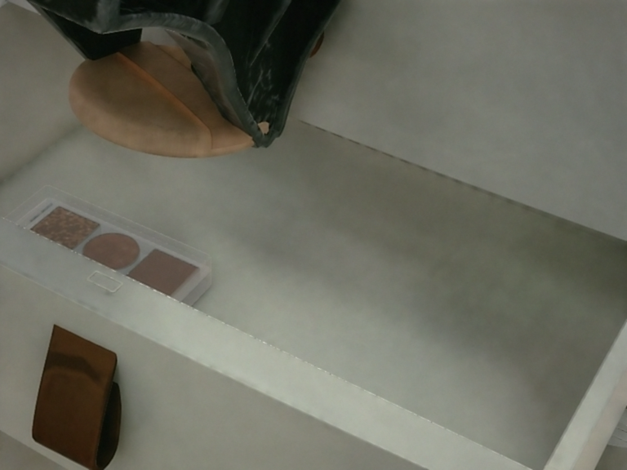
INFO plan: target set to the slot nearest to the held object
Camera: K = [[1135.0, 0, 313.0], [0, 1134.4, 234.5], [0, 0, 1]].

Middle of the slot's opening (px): (213,187)
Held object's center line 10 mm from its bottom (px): (174,80)
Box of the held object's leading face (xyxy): [70, 68, 269, 162]
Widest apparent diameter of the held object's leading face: 200 px
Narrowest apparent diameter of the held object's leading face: 90 px
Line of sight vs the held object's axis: 63°
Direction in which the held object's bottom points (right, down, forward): [-0.17, 0.83, 0.52]
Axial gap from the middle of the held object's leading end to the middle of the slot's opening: 11.8 mm
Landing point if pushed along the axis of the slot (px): (172,145)
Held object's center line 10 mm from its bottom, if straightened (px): (169,82)
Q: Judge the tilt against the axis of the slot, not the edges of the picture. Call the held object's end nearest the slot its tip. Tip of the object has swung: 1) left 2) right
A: 1
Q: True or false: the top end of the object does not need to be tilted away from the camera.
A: True
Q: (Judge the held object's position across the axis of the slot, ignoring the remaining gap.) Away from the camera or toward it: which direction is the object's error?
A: Away from the camera.
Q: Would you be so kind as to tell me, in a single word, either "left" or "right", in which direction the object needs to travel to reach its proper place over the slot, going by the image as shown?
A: right
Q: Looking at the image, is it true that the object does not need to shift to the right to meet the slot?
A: No
